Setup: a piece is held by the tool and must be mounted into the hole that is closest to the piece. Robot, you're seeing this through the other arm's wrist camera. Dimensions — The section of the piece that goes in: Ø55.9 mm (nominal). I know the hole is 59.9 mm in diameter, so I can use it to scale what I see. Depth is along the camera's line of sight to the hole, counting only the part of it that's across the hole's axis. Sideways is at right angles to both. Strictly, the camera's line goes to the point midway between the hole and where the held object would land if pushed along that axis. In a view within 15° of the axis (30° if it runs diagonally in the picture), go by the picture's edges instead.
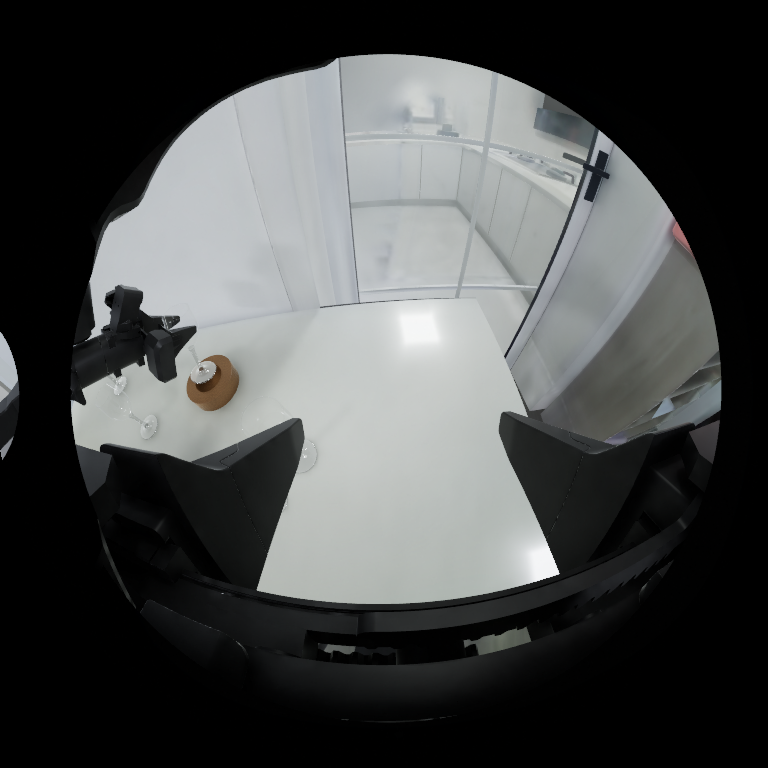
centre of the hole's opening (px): x=208, y=377
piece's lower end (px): x=203, y=372
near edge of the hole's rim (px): x=215, y=385
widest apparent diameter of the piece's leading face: 29 px
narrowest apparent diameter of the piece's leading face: 19 px
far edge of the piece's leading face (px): x=197, y=365
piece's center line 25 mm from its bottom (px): x=198, y=363
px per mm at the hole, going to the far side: 0.3
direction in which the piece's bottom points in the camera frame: [-0.10, 0.63, 0.77]
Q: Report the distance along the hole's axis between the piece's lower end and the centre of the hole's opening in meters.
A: Can't tell exactly at this size: roughly 0.0000 to 0.0120 m. A closer look would help.
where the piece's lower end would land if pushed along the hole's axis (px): x=204, y=374
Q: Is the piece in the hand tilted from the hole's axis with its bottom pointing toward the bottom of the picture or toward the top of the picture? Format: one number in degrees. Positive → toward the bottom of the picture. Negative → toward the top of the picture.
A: 11
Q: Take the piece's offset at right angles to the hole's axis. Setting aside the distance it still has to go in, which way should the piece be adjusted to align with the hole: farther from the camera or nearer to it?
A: Nearer
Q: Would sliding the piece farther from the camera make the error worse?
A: Yes
